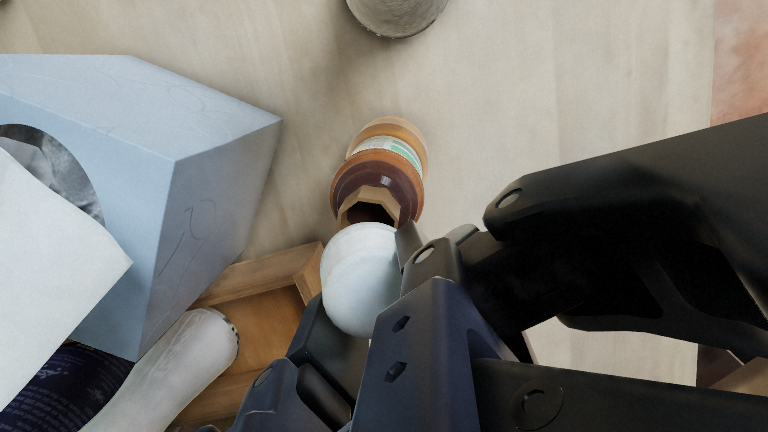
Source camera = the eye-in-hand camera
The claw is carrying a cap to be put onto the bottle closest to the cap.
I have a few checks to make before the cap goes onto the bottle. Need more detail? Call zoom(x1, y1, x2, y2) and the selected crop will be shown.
zoom(260, 130, 460, 330)
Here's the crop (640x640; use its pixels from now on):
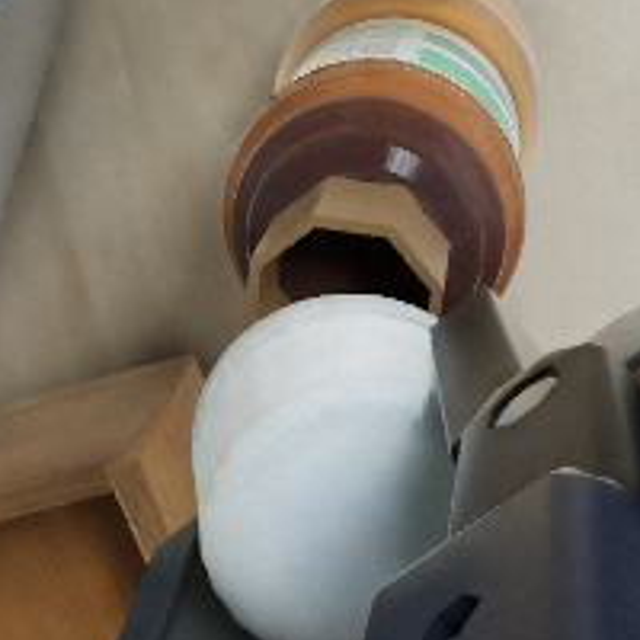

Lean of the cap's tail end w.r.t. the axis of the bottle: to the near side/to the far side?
near side

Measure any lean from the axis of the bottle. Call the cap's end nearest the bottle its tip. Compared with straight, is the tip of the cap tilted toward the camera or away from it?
The tip is tilted 4° away from the camera.

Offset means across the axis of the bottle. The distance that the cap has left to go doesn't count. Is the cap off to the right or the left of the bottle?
It's off to the right.

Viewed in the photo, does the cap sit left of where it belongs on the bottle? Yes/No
No

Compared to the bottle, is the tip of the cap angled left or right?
Left.

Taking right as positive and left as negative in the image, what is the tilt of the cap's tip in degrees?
-11°
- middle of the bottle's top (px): (341, 312)
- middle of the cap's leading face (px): (347, 437)
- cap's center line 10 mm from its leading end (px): (355, 485)
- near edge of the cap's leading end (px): (387, 296)
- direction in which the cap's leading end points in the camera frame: [-0.11, -0.32, 0.94]
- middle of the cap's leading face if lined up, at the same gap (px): (305, 421)
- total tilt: 11 degrees
